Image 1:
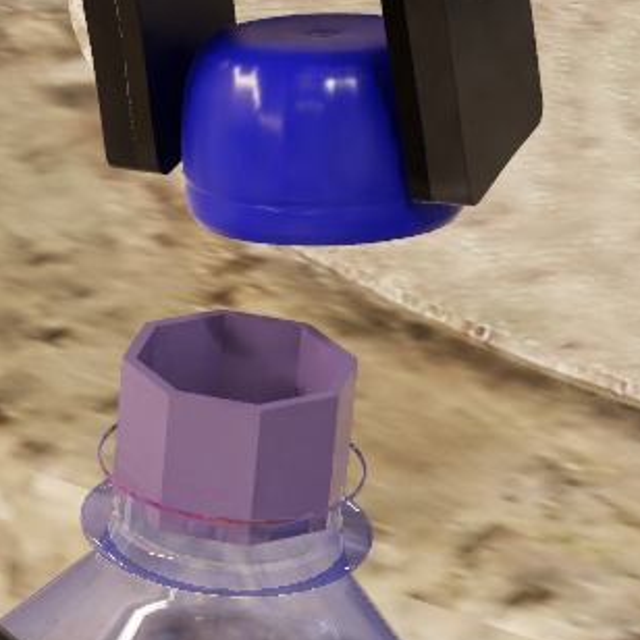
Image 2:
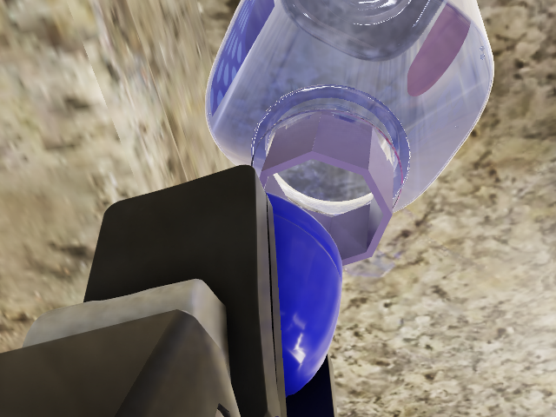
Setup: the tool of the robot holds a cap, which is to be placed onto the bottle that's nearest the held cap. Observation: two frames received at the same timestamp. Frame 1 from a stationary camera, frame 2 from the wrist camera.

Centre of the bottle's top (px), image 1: (241, 358)
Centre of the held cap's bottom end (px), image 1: (327, 214)
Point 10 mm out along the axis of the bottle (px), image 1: (248, 276)
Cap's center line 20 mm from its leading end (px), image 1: (323, 37)
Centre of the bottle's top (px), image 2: (318, 215)
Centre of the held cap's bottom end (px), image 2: (248, 251)
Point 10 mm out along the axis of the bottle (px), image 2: (311, 248)
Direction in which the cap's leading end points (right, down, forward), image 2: [0.21, -0.69, 0.69]
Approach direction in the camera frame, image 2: [0.16, -0.55, 0.82]
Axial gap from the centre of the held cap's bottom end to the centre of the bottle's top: 15.9 mm
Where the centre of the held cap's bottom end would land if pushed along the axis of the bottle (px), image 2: (266, 198)
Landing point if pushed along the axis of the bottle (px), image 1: (315, 343)
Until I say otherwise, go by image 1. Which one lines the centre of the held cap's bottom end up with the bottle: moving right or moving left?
Left
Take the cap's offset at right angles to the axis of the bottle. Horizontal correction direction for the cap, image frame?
left
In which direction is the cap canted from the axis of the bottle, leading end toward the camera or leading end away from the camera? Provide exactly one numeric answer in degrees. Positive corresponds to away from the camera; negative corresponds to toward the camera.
-9.0
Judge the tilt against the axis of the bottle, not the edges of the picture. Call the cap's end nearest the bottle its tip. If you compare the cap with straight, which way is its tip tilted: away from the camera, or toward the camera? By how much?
Toward the camera, 9.0 degrees
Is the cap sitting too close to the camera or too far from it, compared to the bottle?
Too far
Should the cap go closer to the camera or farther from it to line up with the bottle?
Closer
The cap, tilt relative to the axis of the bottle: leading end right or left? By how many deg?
Right, 6.6 degrees
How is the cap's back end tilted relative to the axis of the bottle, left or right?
Left
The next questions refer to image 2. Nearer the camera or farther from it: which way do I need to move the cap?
Farther from it.
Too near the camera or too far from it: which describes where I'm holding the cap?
Too near the camera.
